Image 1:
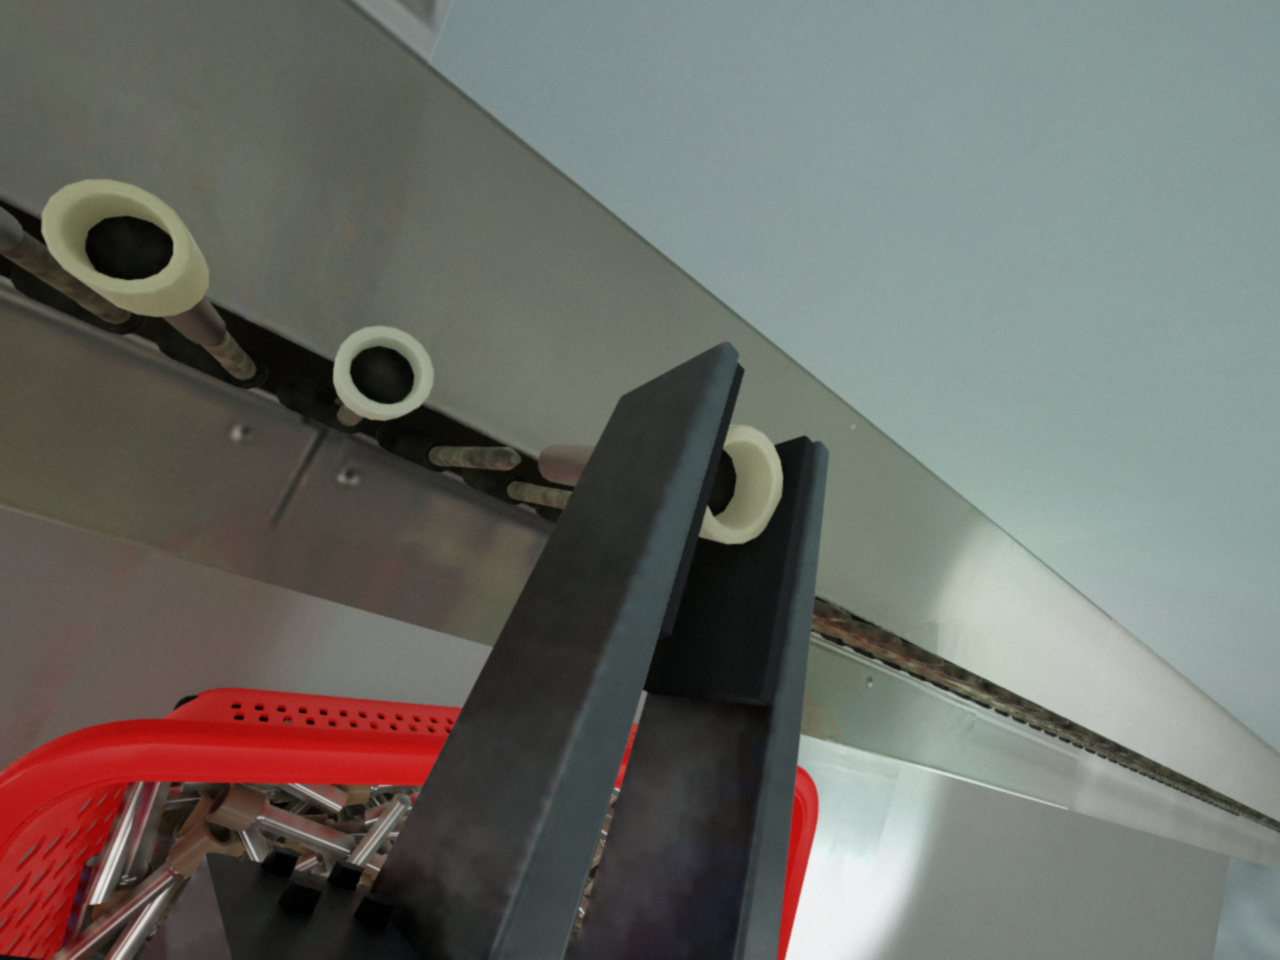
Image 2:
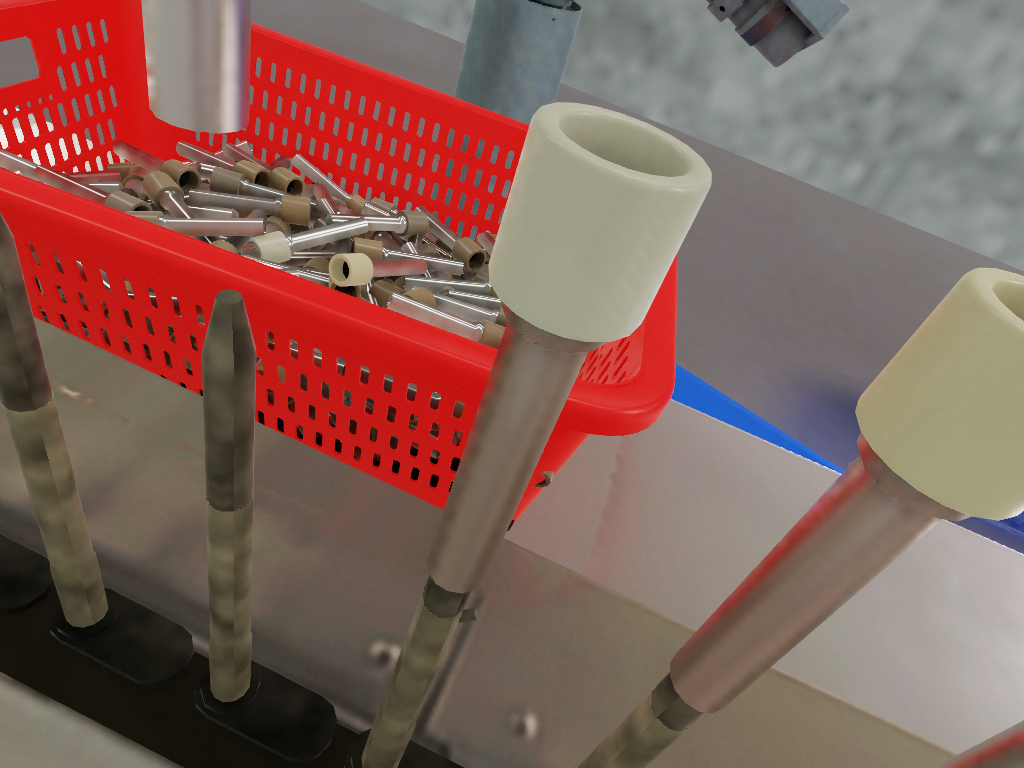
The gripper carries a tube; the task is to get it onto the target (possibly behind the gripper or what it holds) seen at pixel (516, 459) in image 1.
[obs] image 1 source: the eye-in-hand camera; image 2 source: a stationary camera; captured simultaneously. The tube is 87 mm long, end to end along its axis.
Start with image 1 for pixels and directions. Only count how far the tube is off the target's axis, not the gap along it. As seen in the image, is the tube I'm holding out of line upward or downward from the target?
downward
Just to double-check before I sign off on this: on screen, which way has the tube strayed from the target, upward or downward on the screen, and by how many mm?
Downward, 0.8 mm
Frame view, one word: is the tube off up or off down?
down
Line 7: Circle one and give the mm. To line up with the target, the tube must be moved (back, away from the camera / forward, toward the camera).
Forward, toward the camera, 3.7 mm
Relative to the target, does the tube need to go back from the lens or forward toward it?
Forward toward the lens, 3.7 mm.
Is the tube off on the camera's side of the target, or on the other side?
the other side
